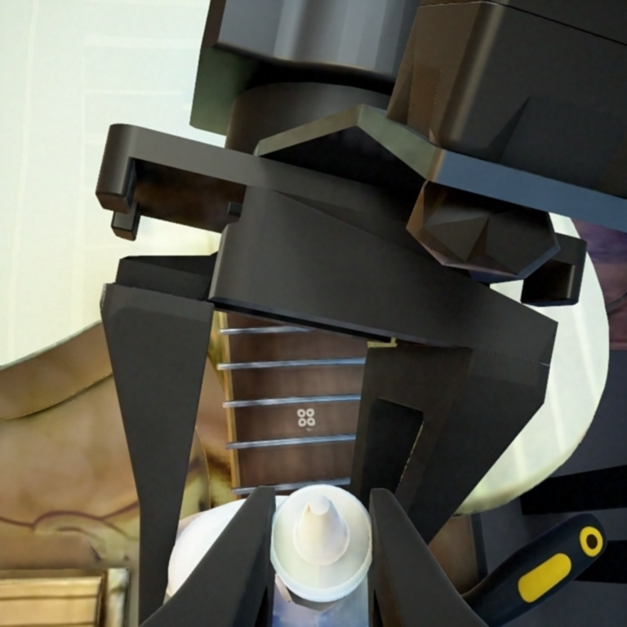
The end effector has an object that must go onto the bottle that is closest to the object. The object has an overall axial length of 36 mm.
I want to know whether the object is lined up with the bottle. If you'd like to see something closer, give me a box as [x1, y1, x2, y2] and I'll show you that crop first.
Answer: [180, 287, 520, 627]
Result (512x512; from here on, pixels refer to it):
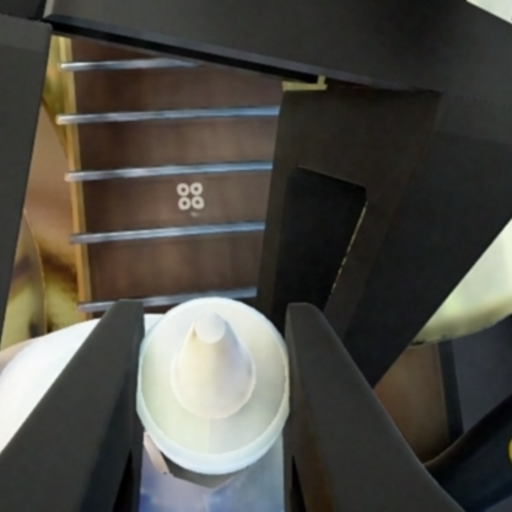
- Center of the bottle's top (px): (207, 427)
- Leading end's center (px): (213, 392)
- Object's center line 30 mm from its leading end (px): (210, 340)
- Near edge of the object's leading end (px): (139, 392)
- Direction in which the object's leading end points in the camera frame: [0.02, 0.45, 0.89]
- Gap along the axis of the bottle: 3.9 mm
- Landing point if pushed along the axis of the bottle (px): (204, 392)
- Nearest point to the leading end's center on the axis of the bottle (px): (217, 428)
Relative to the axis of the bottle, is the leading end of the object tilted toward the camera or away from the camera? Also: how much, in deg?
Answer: Away, 17°
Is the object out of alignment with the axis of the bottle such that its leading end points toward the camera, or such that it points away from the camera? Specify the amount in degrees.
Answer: Away, 17°
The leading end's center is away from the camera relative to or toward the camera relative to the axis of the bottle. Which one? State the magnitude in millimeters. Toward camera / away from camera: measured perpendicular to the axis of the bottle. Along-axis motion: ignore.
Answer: Toward, 0.5 mm
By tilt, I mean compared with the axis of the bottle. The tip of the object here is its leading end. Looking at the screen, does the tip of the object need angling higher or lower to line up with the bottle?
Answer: Higher
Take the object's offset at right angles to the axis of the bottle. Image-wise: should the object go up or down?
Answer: Down
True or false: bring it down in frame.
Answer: True
